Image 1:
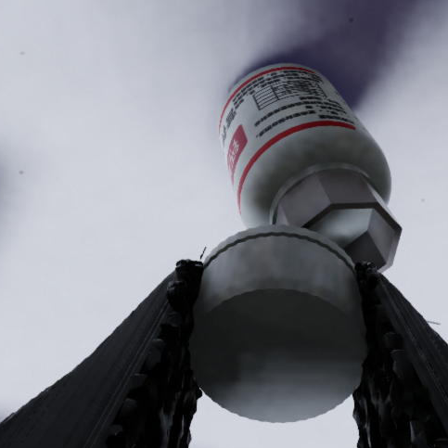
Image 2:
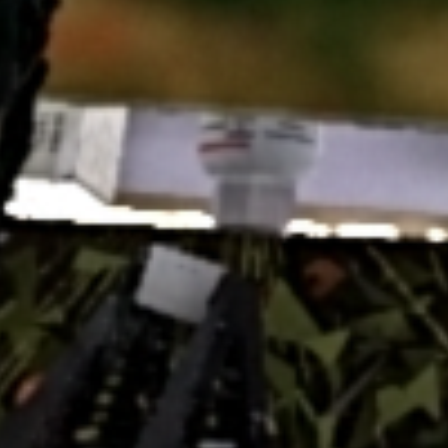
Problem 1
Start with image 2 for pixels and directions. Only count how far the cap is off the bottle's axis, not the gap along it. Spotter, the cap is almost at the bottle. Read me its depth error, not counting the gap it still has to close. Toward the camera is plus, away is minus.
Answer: -9 mm
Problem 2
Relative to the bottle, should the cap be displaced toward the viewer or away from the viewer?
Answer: Toward the viewer
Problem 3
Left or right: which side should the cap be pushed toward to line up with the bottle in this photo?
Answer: right
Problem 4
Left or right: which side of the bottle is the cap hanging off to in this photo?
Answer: left
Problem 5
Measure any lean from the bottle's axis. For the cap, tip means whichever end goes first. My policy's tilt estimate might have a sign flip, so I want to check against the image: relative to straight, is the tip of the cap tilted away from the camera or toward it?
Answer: The tip is tilted toward the camera.
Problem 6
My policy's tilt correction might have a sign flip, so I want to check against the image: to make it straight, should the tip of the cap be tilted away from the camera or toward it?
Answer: The tip should be tilted away from the camera.
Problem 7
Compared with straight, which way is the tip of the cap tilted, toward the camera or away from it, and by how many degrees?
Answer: Toward the camera, 4°
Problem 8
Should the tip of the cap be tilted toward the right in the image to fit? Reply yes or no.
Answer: no
